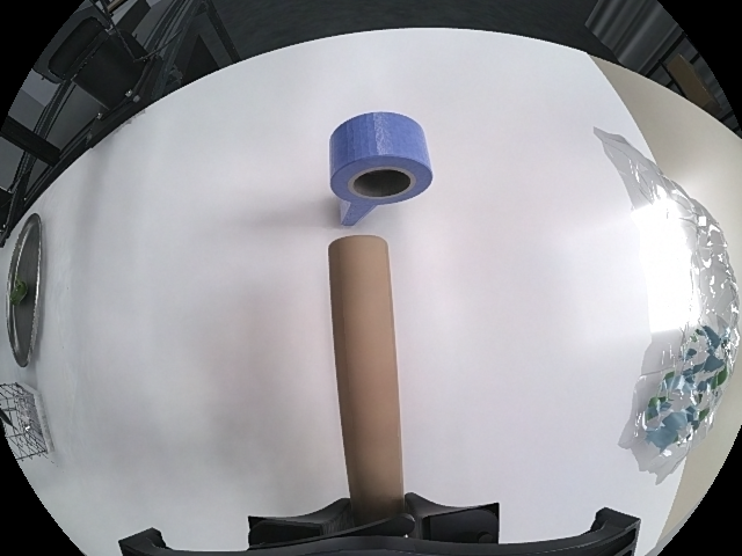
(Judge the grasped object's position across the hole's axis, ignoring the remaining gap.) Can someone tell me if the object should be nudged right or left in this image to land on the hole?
It should be nudged right.

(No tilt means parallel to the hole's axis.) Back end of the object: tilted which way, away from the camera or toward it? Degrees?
Away from the camera, 2°
